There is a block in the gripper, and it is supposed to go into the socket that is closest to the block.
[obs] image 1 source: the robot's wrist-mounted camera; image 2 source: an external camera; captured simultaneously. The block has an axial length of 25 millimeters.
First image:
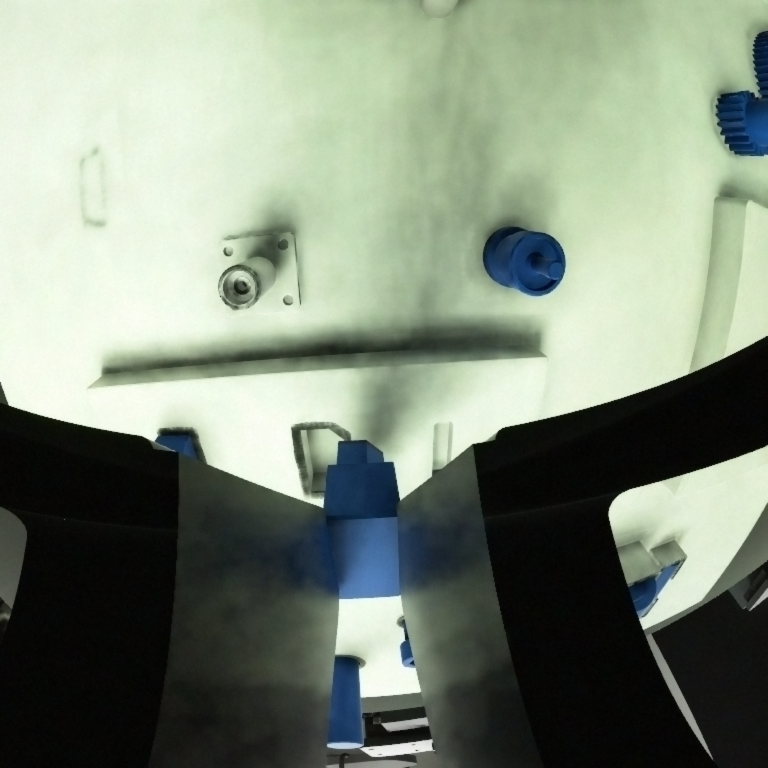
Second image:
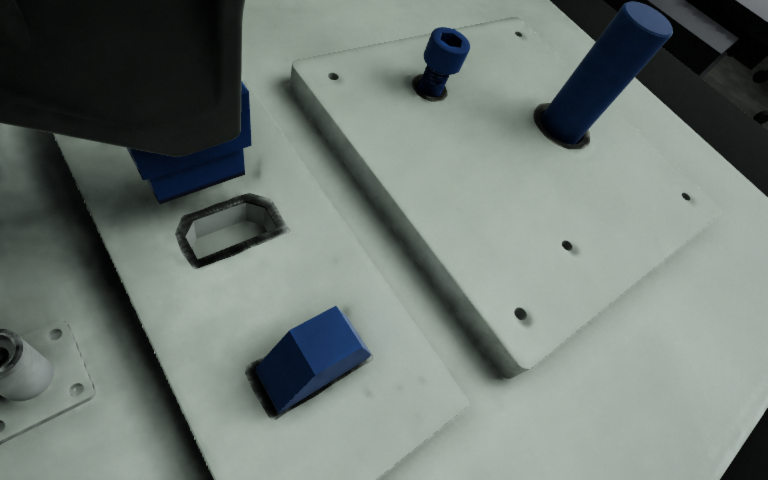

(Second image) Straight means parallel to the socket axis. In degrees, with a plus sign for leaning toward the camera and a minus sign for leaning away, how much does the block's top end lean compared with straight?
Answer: +2°
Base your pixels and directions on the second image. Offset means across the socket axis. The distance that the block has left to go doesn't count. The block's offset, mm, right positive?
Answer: -6.2 mm
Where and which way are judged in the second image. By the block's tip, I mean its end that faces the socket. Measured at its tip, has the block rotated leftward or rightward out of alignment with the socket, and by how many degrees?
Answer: Rightward, 3°
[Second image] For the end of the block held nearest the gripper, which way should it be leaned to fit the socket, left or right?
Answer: right
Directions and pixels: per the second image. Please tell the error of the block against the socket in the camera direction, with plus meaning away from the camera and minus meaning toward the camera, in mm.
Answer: +7.2 mm
